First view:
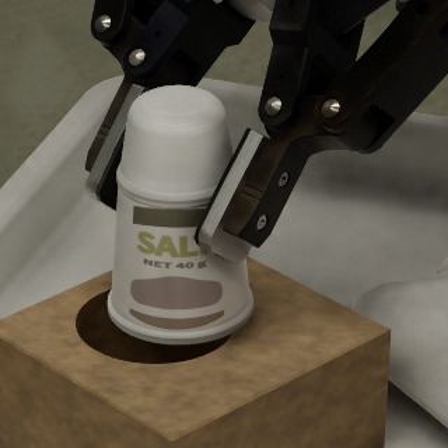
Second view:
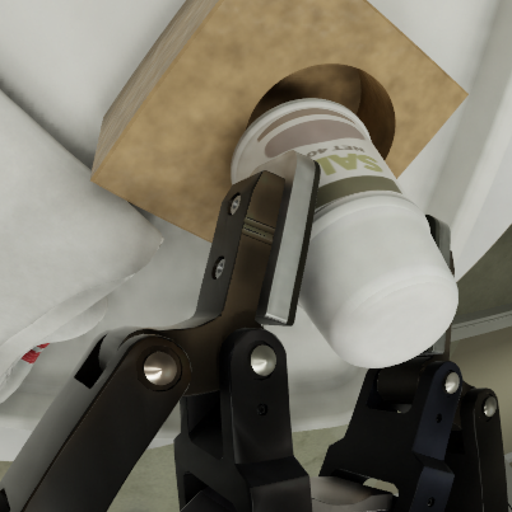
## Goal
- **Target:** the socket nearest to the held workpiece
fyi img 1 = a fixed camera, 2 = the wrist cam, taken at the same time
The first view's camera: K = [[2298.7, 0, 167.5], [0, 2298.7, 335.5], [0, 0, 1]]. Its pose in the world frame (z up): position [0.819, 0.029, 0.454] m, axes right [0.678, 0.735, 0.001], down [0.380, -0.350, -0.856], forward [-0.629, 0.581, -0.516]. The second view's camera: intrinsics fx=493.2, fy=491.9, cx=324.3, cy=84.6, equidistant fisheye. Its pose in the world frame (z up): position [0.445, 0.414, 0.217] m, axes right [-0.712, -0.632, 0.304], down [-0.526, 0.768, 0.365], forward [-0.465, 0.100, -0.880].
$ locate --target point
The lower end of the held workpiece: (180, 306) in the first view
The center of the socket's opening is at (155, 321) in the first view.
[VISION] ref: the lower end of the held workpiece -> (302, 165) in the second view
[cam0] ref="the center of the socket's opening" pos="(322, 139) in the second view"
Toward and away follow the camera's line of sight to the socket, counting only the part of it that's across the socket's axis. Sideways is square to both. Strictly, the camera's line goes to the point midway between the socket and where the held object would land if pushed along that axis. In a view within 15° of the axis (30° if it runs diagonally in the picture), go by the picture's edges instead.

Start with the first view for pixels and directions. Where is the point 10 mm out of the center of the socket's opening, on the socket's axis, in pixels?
(155, 294)

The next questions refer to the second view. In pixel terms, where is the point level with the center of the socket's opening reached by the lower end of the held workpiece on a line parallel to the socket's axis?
(301, 162)

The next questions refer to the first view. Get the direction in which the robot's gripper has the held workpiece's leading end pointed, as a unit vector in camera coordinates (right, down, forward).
[0.02, 0.85, 0.53]

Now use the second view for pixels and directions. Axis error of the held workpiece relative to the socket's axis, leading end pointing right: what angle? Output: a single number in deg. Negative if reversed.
-1

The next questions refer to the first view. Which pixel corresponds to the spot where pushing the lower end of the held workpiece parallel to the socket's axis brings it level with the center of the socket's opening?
(180, 310)

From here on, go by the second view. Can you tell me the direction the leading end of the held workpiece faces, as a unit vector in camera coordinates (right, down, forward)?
[-0.32, -0.34, 0.88]

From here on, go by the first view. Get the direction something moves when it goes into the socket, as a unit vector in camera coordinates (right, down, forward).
[0.00, 0.86, 0.52]

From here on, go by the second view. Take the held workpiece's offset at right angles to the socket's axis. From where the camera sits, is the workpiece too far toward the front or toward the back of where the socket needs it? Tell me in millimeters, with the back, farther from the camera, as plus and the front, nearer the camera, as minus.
+3.7 mm

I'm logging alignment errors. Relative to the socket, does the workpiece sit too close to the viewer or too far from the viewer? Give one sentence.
It sits too far from the viewer.

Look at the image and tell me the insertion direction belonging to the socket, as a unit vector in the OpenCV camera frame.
[-0.30, -0.37, 0.88]

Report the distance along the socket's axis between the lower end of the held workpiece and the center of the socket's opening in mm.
1.5 mm
